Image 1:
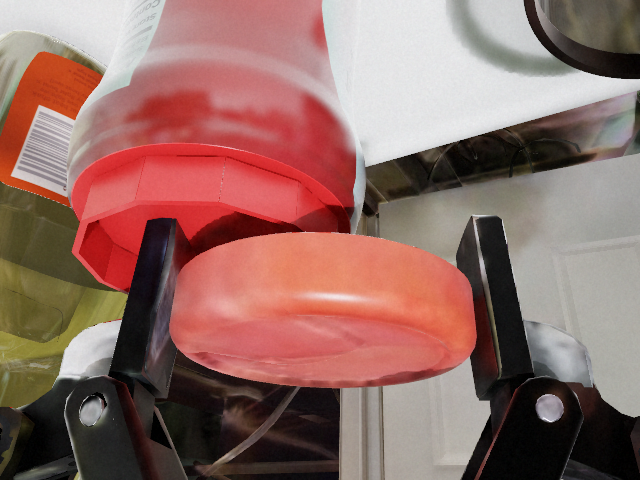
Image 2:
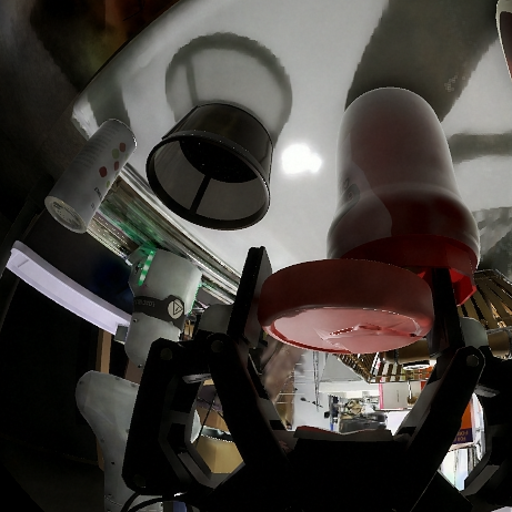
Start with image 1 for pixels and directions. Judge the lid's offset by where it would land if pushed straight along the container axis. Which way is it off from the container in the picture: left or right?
Right
